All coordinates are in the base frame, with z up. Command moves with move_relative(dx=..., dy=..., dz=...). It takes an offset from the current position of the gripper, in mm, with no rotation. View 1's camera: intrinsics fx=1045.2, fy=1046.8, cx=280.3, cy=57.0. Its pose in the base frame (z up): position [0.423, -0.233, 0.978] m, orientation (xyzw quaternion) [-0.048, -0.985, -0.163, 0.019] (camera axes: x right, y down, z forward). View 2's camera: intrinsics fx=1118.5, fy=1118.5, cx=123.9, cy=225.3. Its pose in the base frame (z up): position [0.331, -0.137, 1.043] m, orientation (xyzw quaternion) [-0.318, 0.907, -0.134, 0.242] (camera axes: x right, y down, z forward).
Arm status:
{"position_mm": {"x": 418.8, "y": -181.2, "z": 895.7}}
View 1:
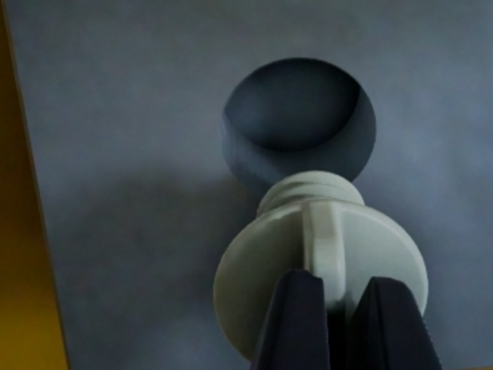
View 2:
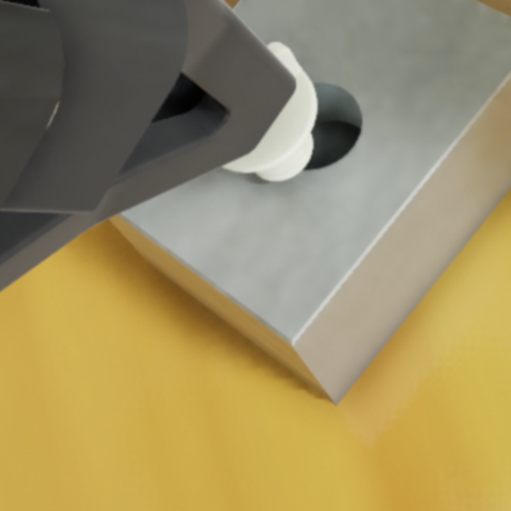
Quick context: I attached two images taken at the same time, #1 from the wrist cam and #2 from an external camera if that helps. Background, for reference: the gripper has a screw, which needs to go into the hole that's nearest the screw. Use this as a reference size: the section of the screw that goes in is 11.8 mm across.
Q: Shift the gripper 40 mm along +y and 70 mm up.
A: move_relative(dx=0.0, dy=40.0, dz=70.0)

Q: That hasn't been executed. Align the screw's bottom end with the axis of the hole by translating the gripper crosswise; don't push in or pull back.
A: move_relative(dx=0.6, dy=-7.9, dz=0.0)
